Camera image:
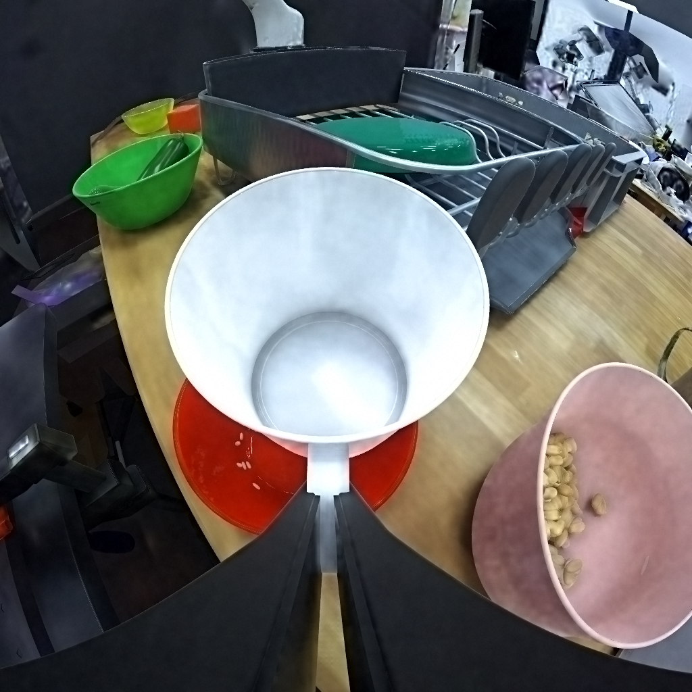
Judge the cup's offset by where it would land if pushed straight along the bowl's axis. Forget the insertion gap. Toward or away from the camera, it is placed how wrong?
Too far away from the camera

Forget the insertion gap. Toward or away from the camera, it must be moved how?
Toward the camera

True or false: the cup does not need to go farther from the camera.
True

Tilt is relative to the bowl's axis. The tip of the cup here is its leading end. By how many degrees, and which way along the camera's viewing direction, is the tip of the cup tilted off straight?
12° away from the camera

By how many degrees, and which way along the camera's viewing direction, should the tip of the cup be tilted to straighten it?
12° toward the camera

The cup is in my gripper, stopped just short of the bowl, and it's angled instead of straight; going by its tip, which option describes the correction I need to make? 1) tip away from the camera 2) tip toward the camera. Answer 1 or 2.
2

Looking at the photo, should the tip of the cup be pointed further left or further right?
It should be pointed further left.

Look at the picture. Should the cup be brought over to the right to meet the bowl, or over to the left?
left

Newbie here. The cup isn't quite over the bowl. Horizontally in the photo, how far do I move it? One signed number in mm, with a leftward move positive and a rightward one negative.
+17.3 mm

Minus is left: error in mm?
17.3 mm
